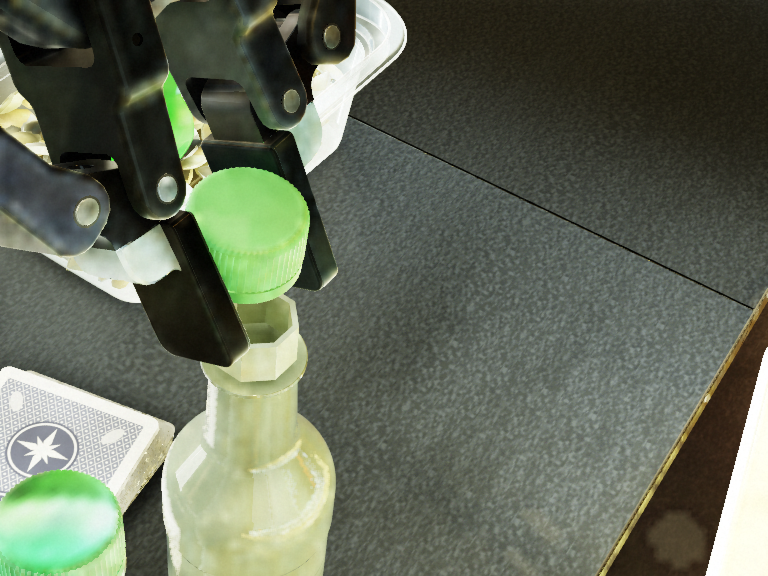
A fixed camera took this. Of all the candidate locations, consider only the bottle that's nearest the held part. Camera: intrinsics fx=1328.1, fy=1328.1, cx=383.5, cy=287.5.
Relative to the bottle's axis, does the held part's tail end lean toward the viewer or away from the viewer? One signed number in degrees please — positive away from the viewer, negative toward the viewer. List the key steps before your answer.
Bottom at (242, 257)
10 mm back along its center line: (246, 226)
If it were straight, that would be at (242, 224)
The difference has a component of 2.0 px toward the viewer
At about 3.3 px/mm, that's 2.0 / 3.3 = 0.6 mm
Its tail end leans asin(0.6 / 10) = 3° that way, so its bottom points away from the viewer
Answer: -3
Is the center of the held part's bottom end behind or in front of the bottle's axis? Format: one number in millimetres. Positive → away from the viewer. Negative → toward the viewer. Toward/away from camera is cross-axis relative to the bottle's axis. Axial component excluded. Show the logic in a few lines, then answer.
Bottom at (242, 257), bottle at (255, 316)
Gap along the axis ≈ 27.1 mm
Pushed straight on, it lands at (240, 339)
Its miss has a component of 23.6 px toward the viewer
Scale that way ≈ 3.21 px/mm
Offset = 23.6 / 3.21 = 7.4 mm
Answer: -7.4
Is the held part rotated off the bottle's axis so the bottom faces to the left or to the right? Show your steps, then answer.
Bottom at (242, 257)
10 mm back along its center line: (246, 226)
If it were straight, that would be at (242, 224)
The difference has a component of 3.4 px to the right
At about 4.75 px/mm, that's 3.4 / 4.75 = 0.7 mm
Its tail end leans asin(0.7 / 10) = 4° that way, so its bottom points to the left
Answer: left
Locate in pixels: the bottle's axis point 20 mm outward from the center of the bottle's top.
(257, 256)
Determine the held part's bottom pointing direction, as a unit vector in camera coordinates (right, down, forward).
[-0.17, 0.63, 0.75]
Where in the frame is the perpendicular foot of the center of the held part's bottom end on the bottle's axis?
(258, 234)
